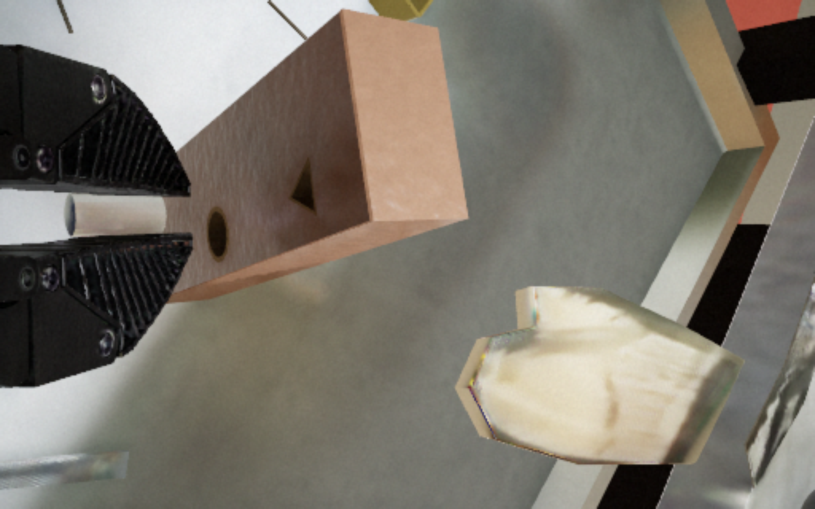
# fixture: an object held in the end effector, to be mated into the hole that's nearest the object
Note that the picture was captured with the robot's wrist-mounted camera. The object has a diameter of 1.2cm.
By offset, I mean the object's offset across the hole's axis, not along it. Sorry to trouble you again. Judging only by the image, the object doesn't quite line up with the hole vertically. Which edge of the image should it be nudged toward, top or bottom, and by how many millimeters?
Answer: Bottom, 7 mm

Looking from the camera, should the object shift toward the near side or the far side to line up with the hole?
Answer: Far side

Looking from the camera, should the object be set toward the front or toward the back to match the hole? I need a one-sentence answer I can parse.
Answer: It should be set toward the back.

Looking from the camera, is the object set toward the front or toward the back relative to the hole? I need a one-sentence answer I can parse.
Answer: It is set toward the front.
